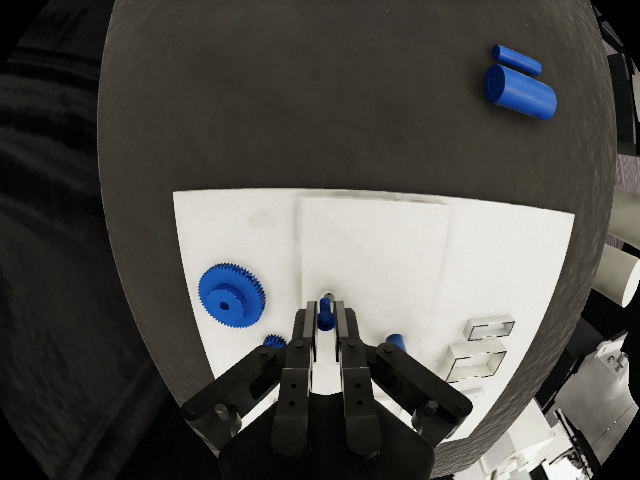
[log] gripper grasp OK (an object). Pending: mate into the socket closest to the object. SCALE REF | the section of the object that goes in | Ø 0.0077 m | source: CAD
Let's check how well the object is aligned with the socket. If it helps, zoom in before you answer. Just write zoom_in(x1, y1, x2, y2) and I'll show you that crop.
zoom_in(270, 250, 370, 350)
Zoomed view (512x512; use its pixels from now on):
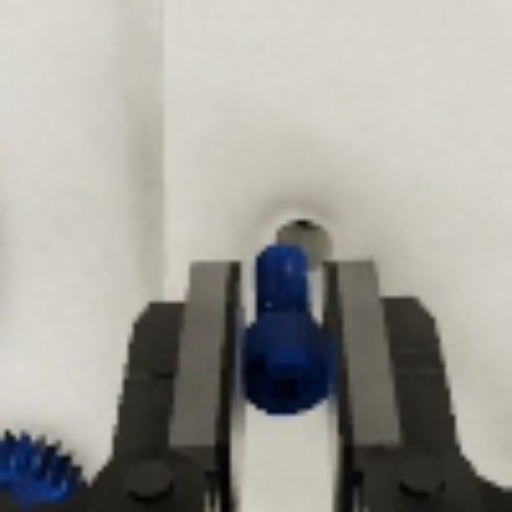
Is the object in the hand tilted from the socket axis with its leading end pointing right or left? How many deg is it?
Left, 4.8 deg
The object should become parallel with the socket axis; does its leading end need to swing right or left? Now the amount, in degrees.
Right, 4.8 deg
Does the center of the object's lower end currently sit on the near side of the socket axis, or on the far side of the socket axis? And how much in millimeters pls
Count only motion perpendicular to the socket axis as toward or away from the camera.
Far side, 0.4 mm
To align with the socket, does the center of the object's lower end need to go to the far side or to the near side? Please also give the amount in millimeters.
Near side, 0.4 mm
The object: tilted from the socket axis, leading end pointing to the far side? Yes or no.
No
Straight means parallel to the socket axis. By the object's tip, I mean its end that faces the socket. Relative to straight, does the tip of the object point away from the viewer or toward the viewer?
toward
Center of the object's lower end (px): (280, 263)
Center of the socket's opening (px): (301, 247)
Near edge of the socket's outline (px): (304, 221)
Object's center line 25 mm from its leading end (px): (285, 375)
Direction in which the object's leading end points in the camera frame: [-0.01, -0.37, 0.93]
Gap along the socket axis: 4.3 mm
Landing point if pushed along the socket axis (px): (282, 248)
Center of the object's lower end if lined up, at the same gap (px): (300, 263)
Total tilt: 5.6 deg
